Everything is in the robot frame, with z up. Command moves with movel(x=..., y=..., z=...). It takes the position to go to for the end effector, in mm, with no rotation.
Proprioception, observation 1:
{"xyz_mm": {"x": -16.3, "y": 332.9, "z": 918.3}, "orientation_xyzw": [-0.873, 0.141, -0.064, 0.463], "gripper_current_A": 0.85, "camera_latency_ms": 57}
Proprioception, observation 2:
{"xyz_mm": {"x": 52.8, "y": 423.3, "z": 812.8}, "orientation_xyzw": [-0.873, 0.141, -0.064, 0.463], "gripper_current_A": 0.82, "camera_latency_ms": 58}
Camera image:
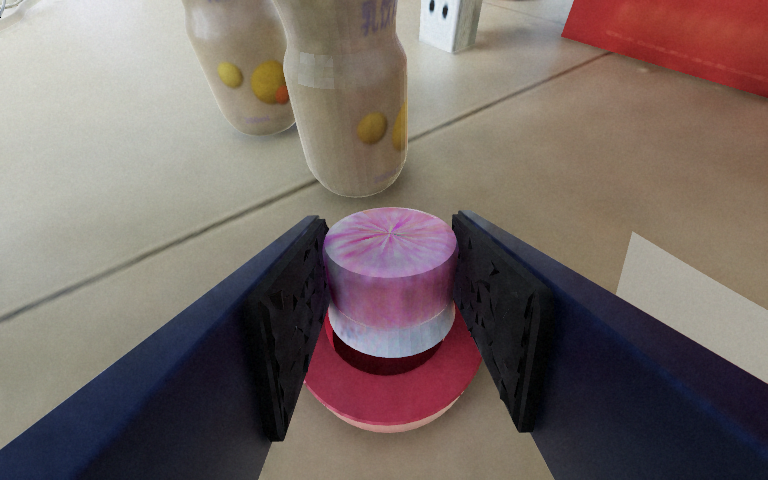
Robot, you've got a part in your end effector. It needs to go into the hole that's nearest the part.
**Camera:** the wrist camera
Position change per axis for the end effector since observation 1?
{"x": 69.1, "y": 90.4, "z": -105.5}
